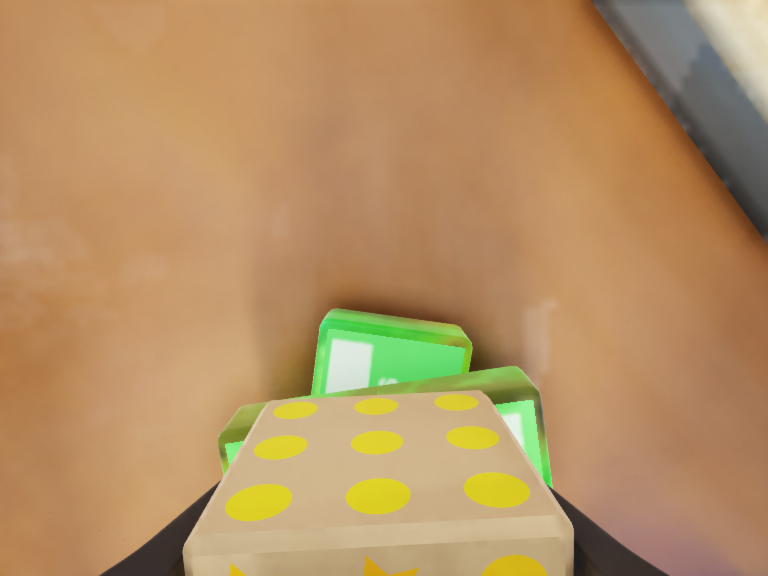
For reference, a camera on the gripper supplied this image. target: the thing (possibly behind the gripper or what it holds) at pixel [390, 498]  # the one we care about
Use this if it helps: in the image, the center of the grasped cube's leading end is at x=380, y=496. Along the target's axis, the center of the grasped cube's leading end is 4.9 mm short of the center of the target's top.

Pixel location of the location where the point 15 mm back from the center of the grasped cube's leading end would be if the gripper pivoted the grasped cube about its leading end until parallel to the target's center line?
x=380, y=534
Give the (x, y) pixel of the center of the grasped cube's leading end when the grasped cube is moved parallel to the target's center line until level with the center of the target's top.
x=380, y=485
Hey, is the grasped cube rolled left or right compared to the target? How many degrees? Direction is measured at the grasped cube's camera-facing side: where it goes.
6 degrees right
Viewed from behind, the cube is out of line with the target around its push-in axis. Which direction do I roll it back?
Counterclockwise
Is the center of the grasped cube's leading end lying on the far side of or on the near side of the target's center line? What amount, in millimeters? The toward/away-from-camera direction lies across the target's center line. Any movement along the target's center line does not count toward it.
3.5 mm to the near side
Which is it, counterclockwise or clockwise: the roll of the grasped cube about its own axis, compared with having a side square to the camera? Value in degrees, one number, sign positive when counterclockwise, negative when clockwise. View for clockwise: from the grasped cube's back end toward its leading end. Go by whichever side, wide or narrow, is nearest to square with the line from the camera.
1
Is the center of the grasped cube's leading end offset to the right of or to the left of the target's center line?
left
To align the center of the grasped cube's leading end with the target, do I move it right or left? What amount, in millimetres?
2.5 mm right
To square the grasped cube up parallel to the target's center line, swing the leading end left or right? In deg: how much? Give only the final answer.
1 degree right
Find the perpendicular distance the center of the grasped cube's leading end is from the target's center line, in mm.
4.3
